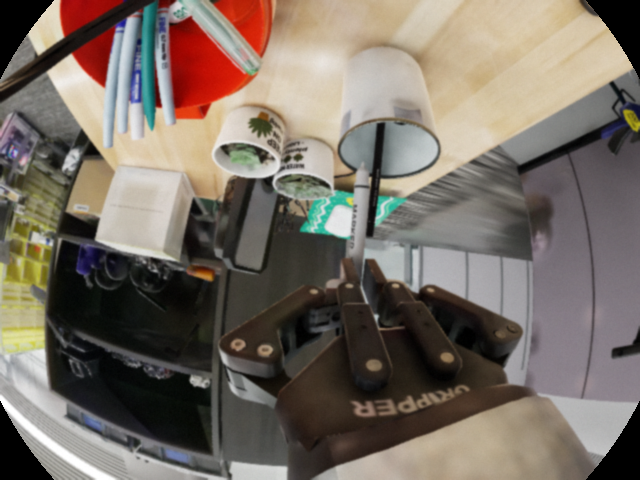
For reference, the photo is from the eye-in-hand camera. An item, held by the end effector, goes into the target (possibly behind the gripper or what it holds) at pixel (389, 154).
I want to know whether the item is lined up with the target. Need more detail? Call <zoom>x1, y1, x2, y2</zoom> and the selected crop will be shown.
<zoom>190, 0, 500, 310</zoom>
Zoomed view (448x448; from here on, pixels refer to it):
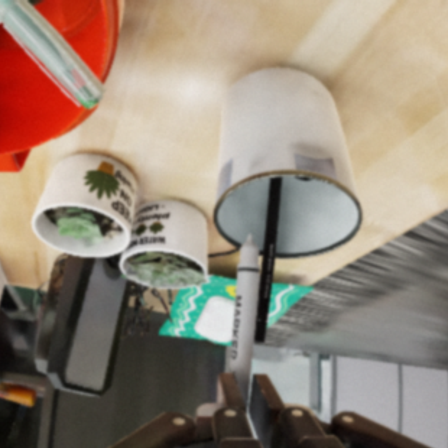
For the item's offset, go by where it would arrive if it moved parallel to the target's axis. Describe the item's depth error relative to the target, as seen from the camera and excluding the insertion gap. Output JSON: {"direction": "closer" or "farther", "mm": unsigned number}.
{"direction": "closer", "mm": 5.1}
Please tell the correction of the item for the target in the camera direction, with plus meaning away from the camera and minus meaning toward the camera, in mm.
+5.1 mm
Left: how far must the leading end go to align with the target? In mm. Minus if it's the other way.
-18.6
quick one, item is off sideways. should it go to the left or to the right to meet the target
to the right
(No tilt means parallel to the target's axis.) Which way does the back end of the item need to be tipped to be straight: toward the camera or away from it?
The back end needs to be tipped toward the camera.
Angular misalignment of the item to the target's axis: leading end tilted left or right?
right
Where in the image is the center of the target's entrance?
[288, 223]
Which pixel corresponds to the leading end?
[250, 233]
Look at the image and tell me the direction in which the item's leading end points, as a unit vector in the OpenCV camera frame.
[0.06, -0.99, -0.12]
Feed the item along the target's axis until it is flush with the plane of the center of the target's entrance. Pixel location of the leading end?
[250, 217]
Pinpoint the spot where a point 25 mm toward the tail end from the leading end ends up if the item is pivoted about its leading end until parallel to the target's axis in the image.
[249, 281]
